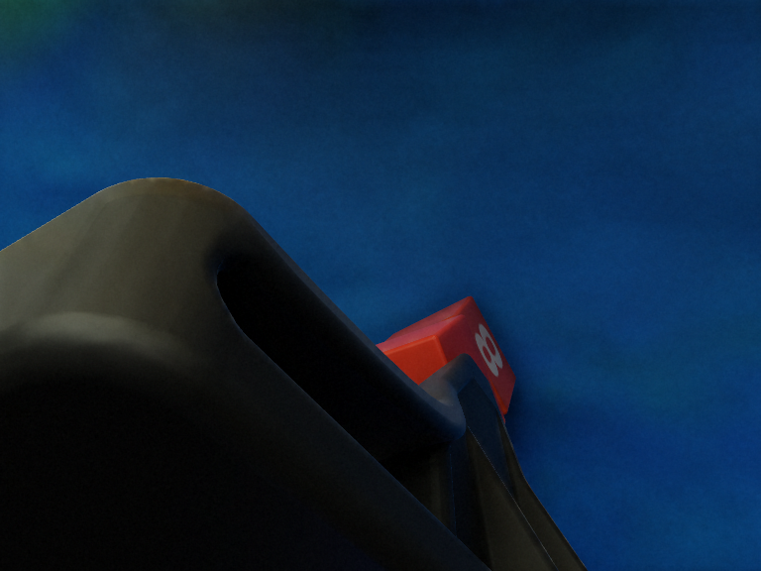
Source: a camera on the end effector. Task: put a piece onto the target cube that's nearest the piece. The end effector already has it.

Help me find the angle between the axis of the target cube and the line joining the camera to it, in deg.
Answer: 23 deg

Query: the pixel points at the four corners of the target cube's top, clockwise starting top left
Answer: (361, 360), (454, 314), (509, 414), (412, 454)

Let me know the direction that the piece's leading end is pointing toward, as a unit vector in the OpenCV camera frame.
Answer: [0.34, -0.10, 0.94]

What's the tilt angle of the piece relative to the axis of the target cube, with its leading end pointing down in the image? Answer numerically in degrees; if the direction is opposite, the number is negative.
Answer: 4

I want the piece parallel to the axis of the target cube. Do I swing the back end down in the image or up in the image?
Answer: down

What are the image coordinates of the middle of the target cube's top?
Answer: (433, 386)

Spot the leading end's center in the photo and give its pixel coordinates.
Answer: (433, 384)

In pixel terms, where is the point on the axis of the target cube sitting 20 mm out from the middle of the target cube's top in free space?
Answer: (415, 414)

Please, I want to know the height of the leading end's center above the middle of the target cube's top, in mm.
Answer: 4.6 mm

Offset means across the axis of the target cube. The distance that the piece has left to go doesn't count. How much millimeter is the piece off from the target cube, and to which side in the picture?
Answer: 1.0 mm to the right

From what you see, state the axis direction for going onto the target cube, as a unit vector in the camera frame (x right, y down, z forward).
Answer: [0.29, -0.17, 0.94]

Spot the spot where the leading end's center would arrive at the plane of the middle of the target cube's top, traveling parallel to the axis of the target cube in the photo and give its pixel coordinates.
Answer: (436, 378)

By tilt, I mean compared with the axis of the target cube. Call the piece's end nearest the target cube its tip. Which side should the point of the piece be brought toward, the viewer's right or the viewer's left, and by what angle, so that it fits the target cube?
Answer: The viewer's left, 3°

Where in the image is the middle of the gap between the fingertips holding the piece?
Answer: (406, 390)

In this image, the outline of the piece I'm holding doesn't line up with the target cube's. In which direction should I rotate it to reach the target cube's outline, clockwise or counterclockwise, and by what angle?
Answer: Counterclockwise, 6°.

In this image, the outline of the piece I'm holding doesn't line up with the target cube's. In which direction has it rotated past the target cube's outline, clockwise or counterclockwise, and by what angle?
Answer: Clockwise, 6°.

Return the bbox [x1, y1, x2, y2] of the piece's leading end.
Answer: [364, 312, 507, 451]

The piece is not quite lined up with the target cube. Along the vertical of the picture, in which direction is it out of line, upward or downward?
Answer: Upward

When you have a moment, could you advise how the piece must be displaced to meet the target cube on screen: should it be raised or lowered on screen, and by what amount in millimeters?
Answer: Lowered, 2.3 mm

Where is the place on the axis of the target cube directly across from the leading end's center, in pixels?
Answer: (429, 392)
